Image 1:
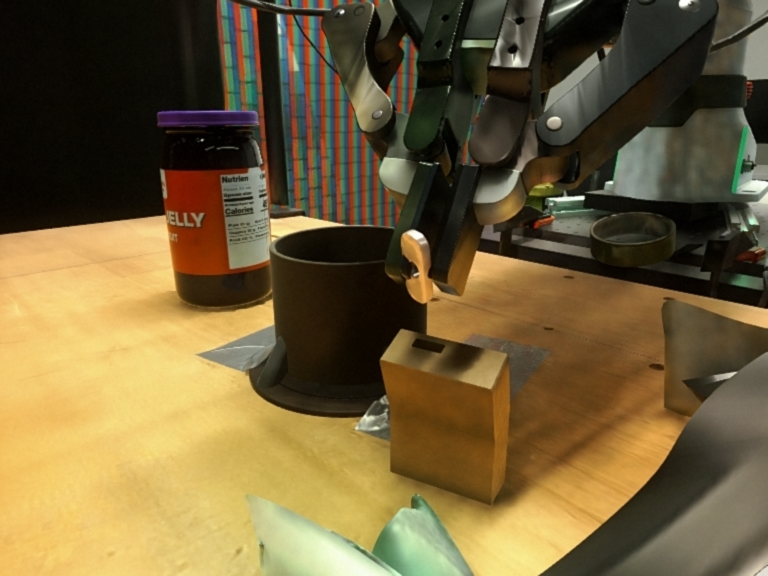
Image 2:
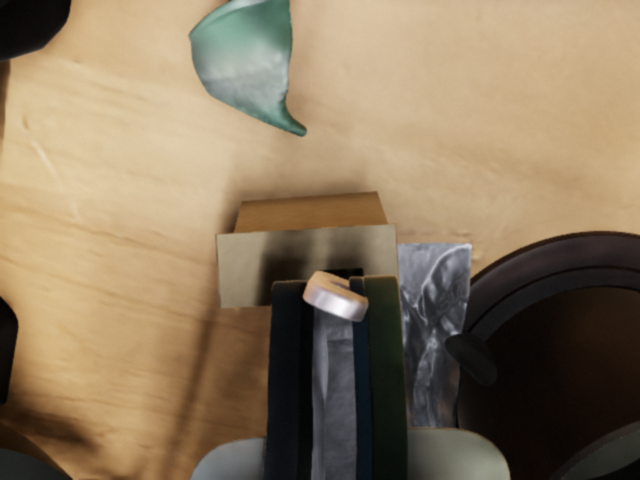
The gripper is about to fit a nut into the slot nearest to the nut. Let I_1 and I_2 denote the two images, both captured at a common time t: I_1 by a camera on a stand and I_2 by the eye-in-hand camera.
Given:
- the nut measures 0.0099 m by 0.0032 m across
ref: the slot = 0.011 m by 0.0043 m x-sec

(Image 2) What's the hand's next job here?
Twist the nut 25 deg anticlockwise, as seen from its tail end. Then slide it straight in.

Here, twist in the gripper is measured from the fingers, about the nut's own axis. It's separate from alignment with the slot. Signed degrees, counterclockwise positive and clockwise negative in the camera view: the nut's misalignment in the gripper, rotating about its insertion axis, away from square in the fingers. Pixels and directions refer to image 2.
-25°

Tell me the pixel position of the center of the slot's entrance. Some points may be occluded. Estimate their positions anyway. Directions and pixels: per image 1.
[428, 345]

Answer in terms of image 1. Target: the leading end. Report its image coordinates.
[420, 299]

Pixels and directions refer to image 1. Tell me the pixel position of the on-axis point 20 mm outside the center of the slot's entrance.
[421, 299]

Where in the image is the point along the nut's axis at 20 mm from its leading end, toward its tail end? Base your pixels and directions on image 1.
[414, 245]

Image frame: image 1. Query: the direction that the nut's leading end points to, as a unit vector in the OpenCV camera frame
[0.12, 0.80, 0.59]

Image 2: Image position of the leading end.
[339, 286]

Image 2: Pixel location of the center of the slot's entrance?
[338, 279]

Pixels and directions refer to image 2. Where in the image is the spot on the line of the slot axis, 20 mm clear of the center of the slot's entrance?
[338, 288]

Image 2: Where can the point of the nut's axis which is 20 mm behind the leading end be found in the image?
[335, 300]

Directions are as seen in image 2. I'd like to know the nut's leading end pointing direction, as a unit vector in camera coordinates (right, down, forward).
[0.05, -0.04, 1.00]

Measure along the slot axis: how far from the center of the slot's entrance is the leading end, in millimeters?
20.2 mm

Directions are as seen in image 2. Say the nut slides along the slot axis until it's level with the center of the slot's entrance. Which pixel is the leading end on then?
[339, 277]

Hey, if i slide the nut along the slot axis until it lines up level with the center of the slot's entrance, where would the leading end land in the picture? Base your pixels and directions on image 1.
[427, 346]
